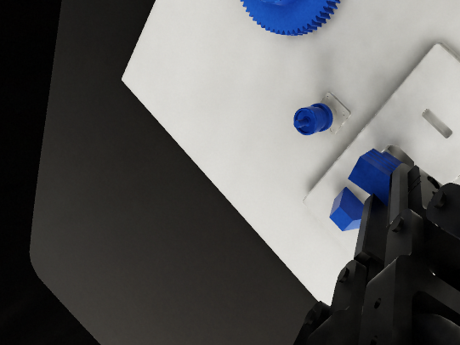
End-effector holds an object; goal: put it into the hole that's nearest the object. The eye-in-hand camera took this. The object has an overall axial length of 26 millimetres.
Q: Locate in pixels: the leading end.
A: (392, 164)

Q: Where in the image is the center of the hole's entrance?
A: (399, 160)

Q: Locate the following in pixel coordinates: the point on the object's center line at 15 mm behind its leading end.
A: (382, 173)

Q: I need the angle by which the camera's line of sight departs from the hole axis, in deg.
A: 24

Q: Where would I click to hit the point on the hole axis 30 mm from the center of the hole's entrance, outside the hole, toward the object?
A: (377, 179)

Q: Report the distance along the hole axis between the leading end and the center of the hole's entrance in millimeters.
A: 2.9 mm

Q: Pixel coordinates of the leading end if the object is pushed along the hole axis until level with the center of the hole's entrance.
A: (394, 163)

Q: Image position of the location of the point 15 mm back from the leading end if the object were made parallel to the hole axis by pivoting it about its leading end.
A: (381, 174)

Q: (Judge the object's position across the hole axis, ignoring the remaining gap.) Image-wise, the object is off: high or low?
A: Low

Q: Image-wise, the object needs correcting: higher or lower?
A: Higher

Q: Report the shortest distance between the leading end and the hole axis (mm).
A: 3.0
